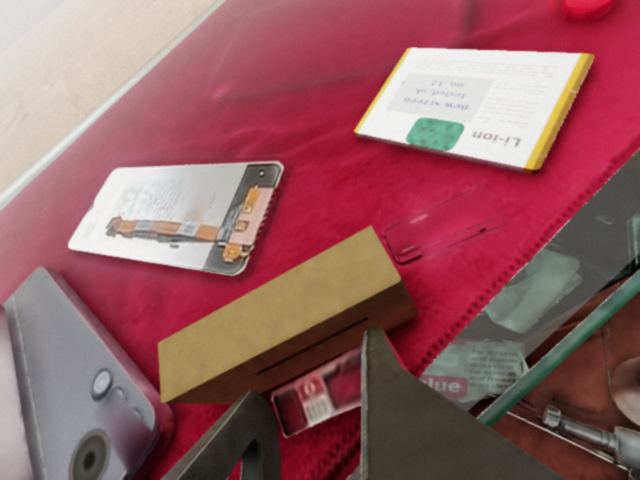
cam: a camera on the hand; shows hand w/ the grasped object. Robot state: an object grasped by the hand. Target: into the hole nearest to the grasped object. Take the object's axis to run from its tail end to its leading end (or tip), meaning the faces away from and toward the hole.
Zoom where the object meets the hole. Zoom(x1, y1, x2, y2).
zoom(220, 270, 430, 480)
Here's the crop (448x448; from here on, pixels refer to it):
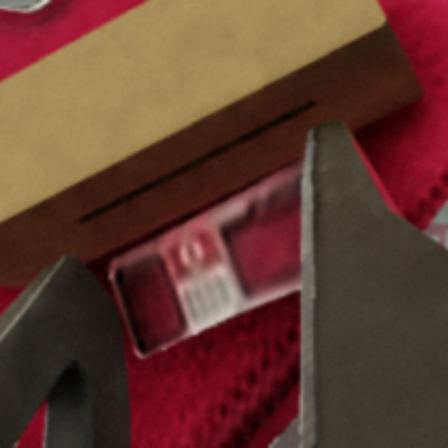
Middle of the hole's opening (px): (192, 164)
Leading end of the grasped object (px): (208, 205)
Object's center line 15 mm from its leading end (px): (249, 306)
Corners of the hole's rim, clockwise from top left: (70, 222), (312, 99), (318, 104), (81, 224)
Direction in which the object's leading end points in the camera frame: [-0.40, -0.83, 0.39]
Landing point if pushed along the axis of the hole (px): (194, 164)
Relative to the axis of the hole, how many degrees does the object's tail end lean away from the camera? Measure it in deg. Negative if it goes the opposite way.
10
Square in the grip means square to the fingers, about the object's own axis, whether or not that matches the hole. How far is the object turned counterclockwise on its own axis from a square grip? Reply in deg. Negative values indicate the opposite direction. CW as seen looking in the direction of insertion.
10
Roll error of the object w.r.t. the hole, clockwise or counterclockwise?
Counterclockwise
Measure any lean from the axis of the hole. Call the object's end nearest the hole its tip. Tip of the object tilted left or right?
Left
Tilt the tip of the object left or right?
Right
